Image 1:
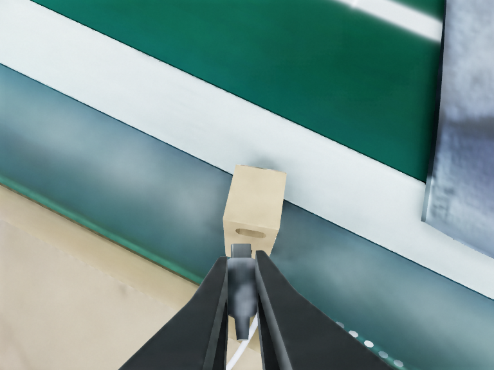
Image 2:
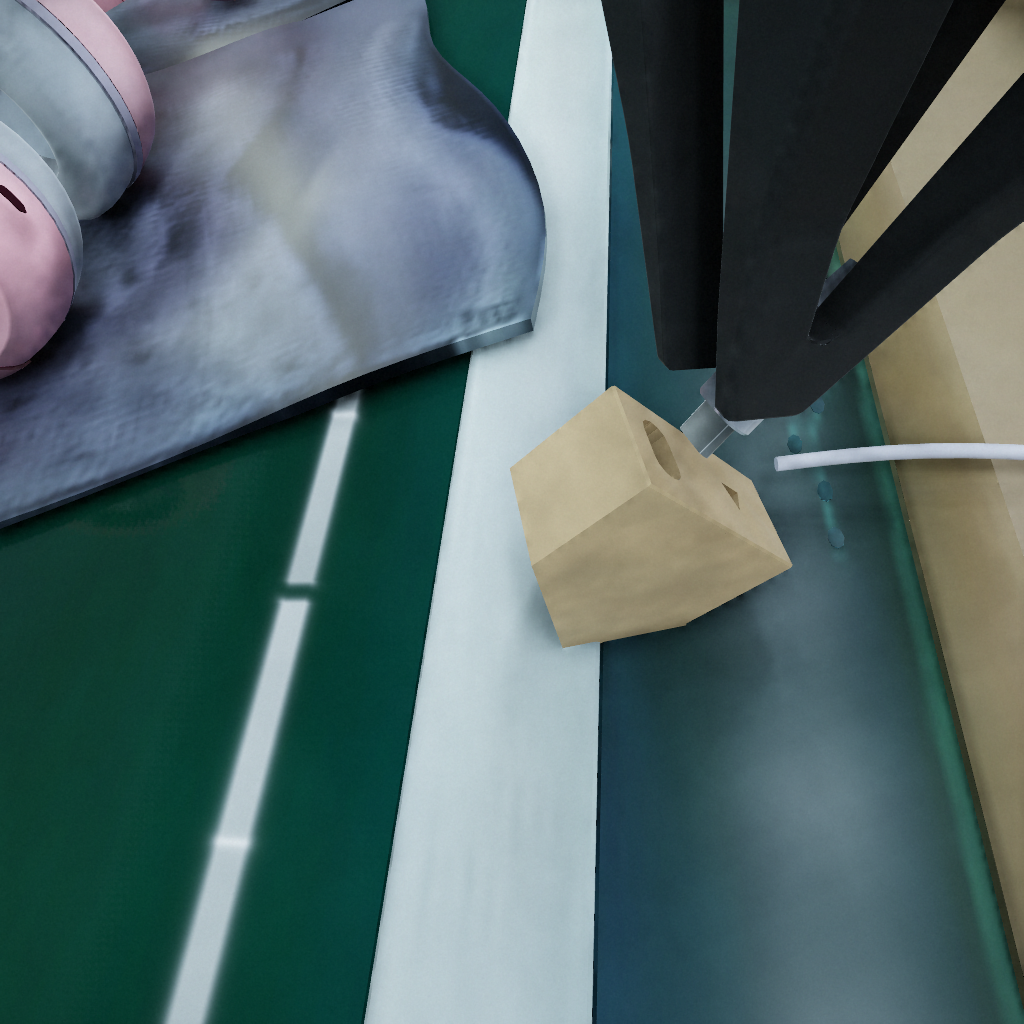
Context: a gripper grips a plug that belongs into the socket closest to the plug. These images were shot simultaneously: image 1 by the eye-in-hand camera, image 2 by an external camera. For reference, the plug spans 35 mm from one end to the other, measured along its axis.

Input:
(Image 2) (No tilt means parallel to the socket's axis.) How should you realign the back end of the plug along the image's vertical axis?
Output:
Tilt it down

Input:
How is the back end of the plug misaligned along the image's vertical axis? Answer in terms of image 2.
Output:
Tilted up

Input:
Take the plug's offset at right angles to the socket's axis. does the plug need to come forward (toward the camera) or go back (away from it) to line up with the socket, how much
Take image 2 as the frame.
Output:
back, 2.3 mm

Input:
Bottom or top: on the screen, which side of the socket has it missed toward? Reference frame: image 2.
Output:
bottom

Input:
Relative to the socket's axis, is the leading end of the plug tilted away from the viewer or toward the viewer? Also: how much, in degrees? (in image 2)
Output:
toward, 4 degrees

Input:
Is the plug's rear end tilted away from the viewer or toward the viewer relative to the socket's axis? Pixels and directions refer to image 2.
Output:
away
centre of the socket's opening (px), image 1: (250, 233)
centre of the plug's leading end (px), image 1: (240, 244)
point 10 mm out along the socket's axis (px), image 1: (246, 256)
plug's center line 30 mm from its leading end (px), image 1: (242, 325)
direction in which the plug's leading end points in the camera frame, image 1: [-0.03, -0.83, 0.56]
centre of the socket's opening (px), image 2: (661, 449)
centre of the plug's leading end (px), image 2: (693, 442)
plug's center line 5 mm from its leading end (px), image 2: (714, 420)
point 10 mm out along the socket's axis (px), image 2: (709, 415)
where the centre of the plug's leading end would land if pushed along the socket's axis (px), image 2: (665, 461)
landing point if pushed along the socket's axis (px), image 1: (243, 231)

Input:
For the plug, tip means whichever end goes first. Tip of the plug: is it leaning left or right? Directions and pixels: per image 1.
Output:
Left.

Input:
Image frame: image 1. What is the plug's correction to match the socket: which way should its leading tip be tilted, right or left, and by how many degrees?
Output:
Right, 11 degrees
